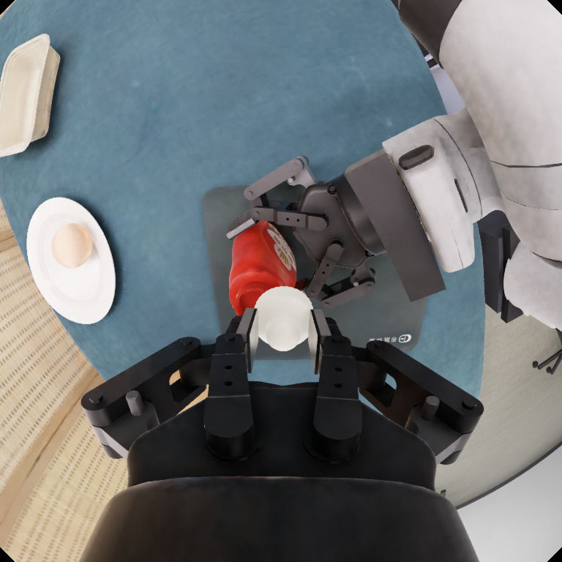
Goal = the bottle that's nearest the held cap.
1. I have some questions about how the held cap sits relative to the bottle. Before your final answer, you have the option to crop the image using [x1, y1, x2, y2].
[200, 220, 370, 390]
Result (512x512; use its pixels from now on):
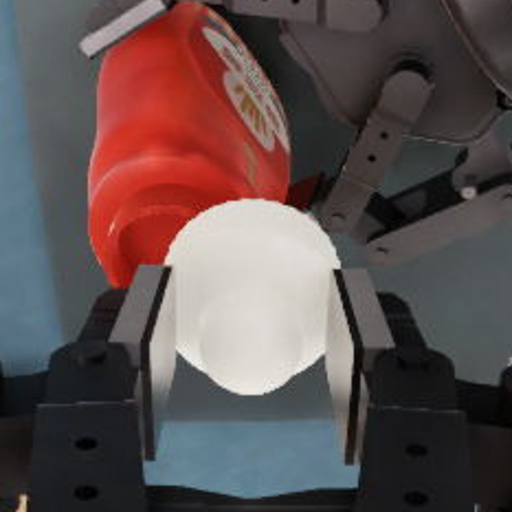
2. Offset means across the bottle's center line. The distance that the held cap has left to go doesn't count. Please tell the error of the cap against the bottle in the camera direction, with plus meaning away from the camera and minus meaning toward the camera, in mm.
-3.7 mm
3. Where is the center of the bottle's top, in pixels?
(167, 264)
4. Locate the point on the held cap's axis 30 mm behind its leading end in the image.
(250, 360)
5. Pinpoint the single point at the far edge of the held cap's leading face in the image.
(241, 352)
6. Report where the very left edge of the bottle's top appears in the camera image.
(102, 255)
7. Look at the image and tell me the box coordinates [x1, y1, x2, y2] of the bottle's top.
[103, 204, 232, 318]
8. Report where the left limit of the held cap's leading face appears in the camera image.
(163, 269)
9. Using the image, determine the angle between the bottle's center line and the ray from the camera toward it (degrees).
29 degrees
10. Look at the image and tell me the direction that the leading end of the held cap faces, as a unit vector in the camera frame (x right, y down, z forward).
[0.02, -0.39, 0.92]
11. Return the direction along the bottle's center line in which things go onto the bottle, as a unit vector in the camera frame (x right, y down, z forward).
[0.02, -0.39, 0.92]
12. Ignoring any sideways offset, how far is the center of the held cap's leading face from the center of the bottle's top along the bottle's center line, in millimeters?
9.2 mm
